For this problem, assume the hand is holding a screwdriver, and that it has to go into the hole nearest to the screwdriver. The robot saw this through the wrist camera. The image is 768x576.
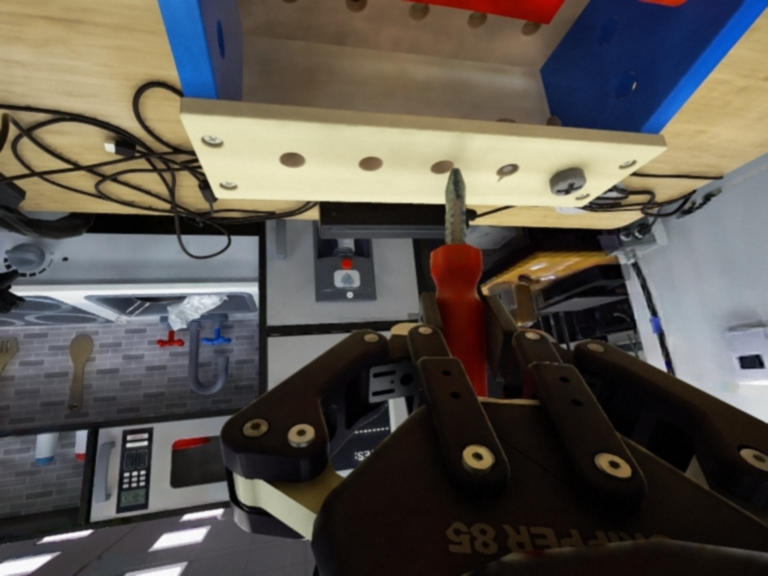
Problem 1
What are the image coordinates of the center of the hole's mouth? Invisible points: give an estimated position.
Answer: [442, 167]
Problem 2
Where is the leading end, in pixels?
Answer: [455, 169]
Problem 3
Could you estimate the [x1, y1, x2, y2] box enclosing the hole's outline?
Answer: [431, 160, 453, 173]
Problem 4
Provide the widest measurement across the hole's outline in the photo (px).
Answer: 22 px
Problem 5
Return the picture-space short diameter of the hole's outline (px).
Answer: 12 px
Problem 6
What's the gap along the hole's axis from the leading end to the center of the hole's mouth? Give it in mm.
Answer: 4 mm
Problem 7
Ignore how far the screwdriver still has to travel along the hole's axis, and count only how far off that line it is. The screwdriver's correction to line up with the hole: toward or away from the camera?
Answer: Away
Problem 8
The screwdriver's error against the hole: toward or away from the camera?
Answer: Toward
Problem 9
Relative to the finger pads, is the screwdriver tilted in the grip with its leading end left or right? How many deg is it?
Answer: Right, 1°
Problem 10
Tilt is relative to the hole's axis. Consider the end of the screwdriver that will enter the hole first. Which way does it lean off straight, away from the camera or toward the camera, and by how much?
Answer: Away from the camera, 9°
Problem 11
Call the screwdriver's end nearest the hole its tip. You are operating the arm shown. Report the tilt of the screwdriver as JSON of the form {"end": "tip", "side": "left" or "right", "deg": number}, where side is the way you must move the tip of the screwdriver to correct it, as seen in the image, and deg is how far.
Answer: {"end": "tip", "side": "left", "deg": 7}
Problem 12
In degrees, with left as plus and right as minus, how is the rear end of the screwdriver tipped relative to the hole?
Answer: +7°
